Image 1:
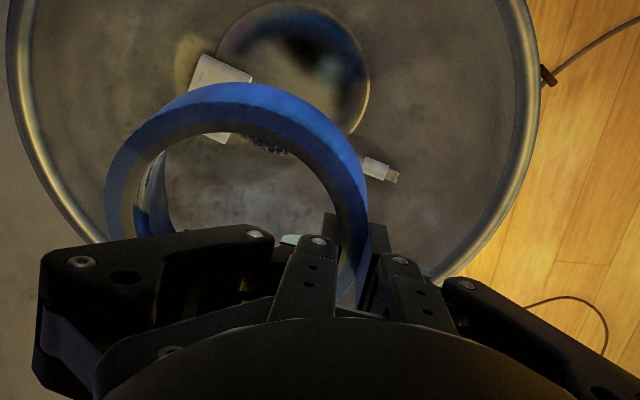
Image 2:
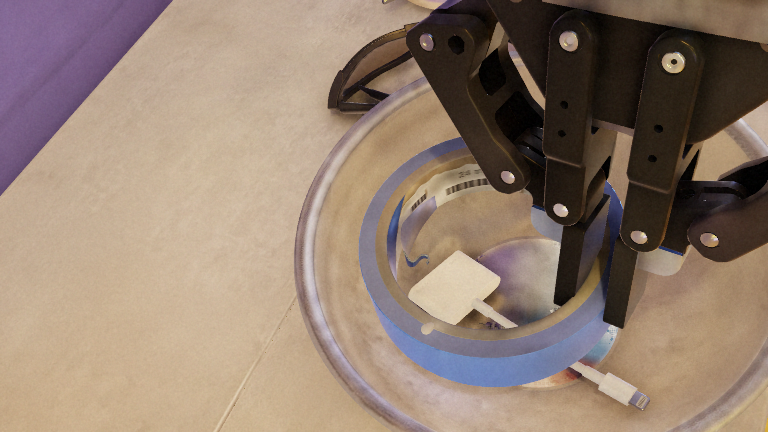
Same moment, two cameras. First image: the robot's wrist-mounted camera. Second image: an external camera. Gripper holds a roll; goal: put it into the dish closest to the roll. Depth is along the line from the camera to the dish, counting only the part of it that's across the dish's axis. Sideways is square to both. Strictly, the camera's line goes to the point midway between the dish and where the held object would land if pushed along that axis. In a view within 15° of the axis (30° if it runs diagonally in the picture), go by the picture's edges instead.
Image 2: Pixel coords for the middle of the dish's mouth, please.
[532, 222]
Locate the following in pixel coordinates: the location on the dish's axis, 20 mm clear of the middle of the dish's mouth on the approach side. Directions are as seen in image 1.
[258, 162]
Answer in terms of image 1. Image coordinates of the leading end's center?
[248, 199]
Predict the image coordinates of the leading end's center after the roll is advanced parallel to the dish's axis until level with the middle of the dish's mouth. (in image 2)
[493, 270]
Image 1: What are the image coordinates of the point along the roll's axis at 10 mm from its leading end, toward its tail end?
[243, 212]
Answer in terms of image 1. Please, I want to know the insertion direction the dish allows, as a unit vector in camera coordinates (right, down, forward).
[0.06, -0.48, 0.87]
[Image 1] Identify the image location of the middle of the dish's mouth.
[267, 140]
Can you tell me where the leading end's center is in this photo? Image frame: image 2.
[492, 268]
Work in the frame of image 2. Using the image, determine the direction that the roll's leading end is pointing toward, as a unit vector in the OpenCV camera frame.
[0.17, 0.57, 0.80]
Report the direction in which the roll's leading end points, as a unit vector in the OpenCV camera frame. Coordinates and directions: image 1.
[0.06, -0.48, 0.87]
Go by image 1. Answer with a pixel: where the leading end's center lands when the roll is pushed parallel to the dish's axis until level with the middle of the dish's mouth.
[249, 198]
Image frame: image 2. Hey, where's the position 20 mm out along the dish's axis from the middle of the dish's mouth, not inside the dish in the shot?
[532, 192]
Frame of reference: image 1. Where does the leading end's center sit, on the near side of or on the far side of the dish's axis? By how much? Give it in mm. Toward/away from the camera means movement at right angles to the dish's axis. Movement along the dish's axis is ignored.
27 mm to the far side
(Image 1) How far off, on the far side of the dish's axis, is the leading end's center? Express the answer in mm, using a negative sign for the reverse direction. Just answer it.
+27
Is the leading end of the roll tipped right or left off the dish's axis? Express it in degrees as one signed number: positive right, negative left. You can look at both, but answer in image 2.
0
